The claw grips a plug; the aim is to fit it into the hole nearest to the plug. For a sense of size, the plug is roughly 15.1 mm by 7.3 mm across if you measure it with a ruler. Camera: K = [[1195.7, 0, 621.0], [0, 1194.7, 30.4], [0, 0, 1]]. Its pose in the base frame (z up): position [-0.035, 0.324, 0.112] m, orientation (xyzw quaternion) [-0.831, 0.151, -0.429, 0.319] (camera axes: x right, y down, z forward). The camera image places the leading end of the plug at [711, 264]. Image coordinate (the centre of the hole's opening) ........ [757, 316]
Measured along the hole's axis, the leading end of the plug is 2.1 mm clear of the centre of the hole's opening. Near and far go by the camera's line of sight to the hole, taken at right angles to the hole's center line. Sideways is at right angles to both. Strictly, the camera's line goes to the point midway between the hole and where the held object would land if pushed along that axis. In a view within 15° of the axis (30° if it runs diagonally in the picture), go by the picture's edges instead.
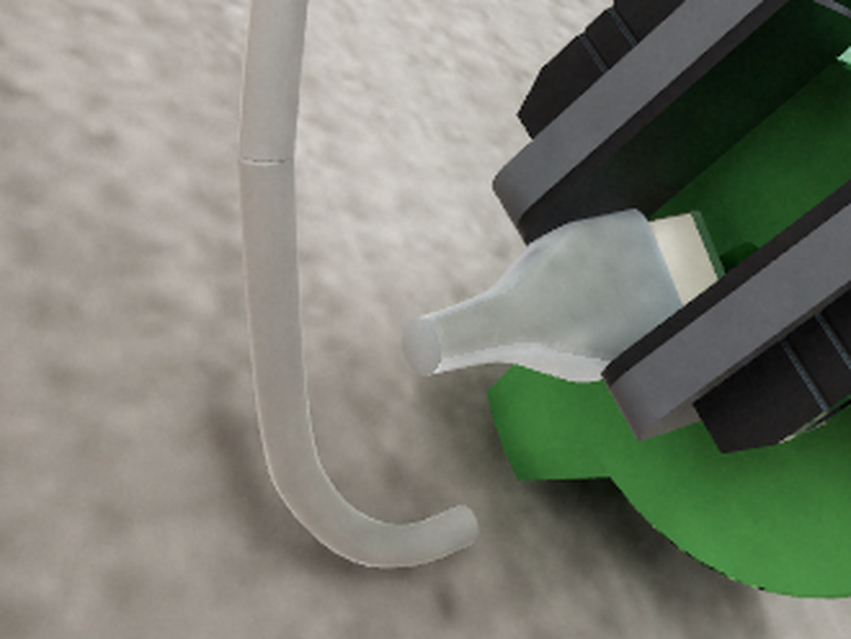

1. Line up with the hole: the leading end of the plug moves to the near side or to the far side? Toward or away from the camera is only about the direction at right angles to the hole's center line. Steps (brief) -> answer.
Leading end at [711, 264], hole at [757, 316]
Gap along the axis ≈ 2.1 mm
Pushed straight in, it lands at [720, 262]
Its miss has a component of 19.0 px to the far side
Scale that way ≈ 7.58 px/mm
Offset = 19.0 / 7.58 = 2.5 mm
So: near side
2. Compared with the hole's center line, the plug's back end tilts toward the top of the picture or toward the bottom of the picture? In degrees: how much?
1 degree down
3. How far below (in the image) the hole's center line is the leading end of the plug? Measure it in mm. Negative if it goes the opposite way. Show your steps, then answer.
Leading end at [711, 264], hole at [757, 316]
Gap along the axis ≈ 2.1 mm
Pushed straight in, it lands at [720, 262]
Its miss has a component of 62.7 px toward the top of the picture
Scale that way ≈ 9.16 px/mm
Offset = 62.7 / 9.16 = 6.8 mm
So: -6.8
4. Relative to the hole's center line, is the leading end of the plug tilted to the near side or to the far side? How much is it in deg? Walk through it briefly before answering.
If it were straight, the plug would be seen about 33° from end-on
It's seen about 34° from end-on
Its back end leans 34 - 33 = 1° to the far side, so its leading end points to the near side
So: 1 degree to the near side
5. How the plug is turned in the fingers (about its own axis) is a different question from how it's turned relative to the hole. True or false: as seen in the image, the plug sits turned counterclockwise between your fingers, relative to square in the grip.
False
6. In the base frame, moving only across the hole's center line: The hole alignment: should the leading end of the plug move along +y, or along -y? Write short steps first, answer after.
Move toward the bottom of the picture ≈ 6.8 mm, along [0.00, -0.94, -0.34]
Move to the far side ≈ -2.5 mm, along [0.00, 0.34, -0.94]
y: 6.8 × -0.94 + -2.5 × 0.34 = -7.2 mm
So: -y
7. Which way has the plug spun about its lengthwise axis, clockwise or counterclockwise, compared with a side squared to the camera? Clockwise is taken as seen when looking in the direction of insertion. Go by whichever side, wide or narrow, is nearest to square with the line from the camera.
counterclockwise
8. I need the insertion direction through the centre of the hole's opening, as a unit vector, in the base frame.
[1.00, 0.00, 0.00]
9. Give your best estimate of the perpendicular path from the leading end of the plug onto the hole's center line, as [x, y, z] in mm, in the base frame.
[0.0, -7.3, 0.0]
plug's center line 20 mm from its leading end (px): [600, 296]
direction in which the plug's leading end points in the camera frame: [0.60, 0.00, 0.80]
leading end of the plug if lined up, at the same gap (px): [747, 320]
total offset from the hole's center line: 7.3 mm
